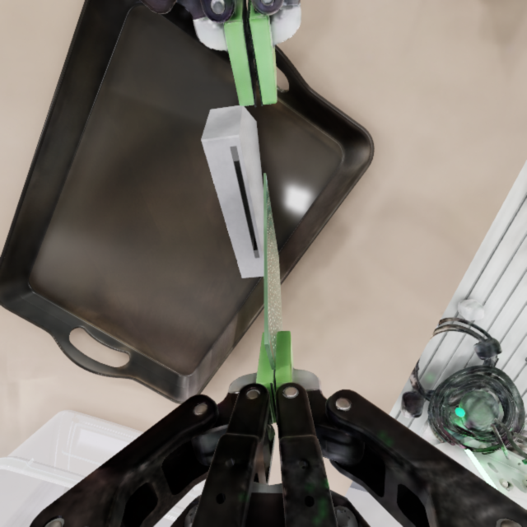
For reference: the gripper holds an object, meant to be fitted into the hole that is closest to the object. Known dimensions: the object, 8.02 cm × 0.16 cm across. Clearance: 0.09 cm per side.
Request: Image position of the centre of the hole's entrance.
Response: x=247, y=211
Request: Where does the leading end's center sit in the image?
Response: x=272, y=221
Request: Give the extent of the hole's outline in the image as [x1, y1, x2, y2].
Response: [233, 160, 257, 250]
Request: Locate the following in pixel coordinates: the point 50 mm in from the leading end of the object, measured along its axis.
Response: x=274, y=271
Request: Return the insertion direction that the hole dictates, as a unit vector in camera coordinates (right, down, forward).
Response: [0.00, -0.74, 0.67]
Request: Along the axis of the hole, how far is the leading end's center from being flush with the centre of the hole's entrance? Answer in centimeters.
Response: 0.52 cm
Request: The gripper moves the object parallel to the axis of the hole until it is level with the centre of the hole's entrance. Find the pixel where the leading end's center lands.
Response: x=272, y=216
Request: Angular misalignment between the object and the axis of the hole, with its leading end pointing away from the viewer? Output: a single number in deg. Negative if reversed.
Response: 1
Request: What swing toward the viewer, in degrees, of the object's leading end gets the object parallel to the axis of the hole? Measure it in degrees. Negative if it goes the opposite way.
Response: 1
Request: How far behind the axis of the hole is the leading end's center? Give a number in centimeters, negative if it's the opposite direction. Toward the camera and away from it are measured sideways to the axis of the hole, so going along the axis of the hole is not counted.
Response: 0.44
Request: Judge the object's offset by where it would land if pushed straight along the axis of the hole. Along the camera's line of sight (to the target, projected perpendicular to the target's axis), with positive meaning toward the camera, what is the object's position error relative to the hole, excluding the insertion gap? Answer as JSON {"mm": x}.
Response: {"mm": -4.4}
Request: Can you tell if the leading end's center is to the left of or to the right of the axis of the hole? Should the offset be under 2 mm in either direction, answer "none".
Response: Right
